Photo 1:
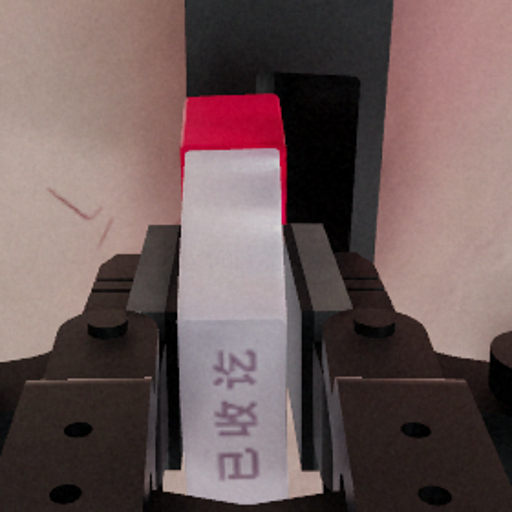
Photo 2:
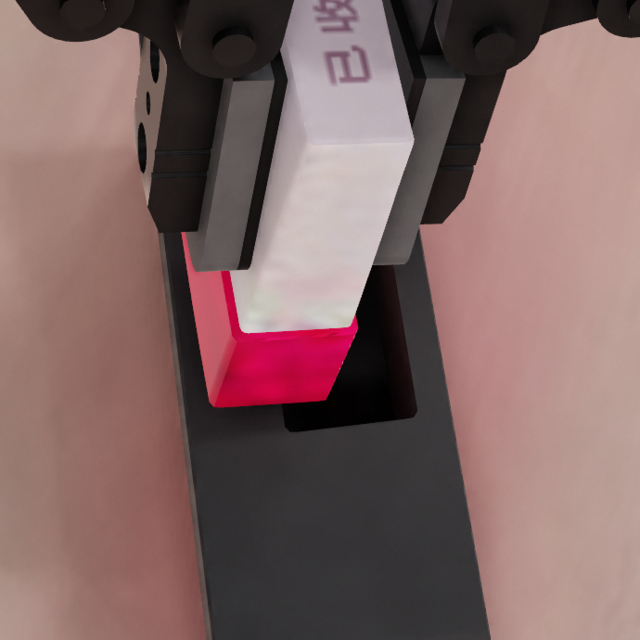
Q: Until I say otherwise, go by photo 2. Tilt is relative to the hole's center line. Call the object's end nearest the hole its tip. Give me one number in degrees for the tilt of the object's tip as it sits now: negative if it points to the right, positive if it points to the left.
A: +10°
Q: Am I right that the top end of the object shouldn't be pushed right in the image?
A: Yes
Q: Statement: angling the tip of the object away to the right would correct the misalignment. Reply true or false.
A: true
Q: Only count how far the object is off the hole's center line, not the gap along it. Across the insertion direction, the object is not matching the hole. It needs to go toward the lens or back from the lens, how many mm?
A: Back from the lens, 3 mm.
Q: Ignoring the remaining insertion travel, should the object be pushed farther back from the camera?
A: Yes.
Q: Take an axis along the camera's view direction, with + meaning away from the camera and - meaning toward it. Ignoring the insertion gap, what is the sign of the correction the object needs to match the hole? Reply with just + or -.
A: +
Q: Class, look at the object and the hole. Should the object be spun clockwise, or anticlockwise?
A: clockwise
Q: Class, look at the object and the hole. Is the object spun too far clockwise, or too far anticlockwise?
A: anticlockwise
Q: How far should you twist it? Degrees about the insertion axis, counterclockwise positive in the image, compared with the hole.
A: -2
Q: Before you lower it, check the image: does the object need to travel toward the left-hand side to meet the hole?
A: No
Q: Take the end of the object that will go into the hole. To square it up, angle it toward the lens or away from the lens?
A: Away from the lens
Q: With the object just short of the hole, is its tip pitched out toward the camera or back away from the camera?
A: Out toward the camera
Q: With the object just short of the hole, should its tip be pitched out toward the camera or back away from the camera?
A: Back away from the camera
